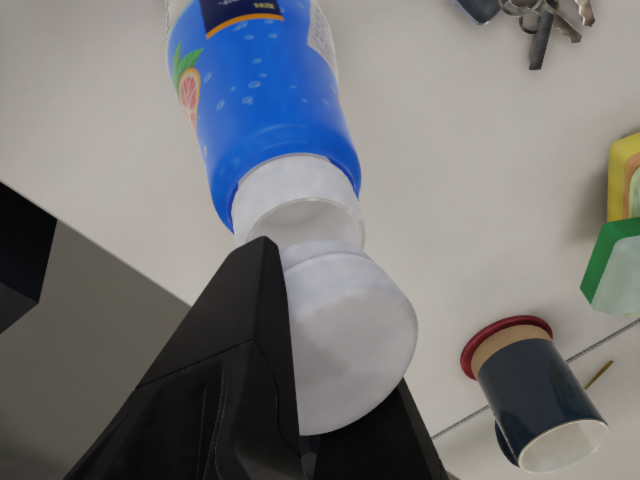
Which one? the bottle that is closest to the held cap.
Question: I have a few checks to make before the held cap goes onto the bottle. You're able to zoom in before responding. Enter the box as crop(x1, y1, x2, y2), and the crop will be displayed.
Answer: crop(120, 140, 430, 450)
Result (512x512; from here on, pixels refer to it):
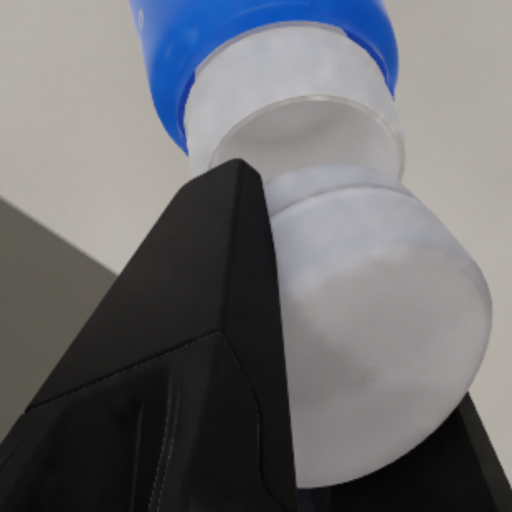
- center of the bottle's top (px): (304, 176)
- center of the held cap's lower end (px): (301, 286)
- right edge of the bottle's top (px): (405, 149)
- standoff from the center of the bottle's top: 19.9 mm
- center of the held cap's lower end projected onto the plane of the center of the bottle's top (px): (279, 195)
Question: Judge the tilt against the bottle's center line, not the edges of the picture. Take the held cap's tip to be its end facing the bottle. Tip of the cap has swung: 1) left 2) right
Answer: 1
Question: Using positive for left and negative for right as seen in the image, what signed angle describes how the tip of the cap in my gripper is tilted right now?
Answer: 16°
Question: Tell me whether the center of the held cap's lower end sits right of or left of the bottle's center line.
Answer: left
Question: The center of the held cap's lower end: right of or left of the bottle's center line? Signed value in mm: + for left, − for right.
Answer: 4.6
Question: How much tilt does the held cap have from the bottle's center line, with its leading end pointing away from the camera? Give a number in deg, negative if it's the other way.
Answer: 5
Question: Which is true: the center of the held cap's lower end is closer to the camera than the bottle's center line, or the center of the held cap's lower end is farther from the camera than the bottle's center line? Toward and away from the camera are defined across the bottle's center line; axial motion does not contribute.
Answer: farther
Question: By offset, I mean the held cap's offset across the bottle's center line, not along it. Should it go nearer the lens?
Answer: Yes
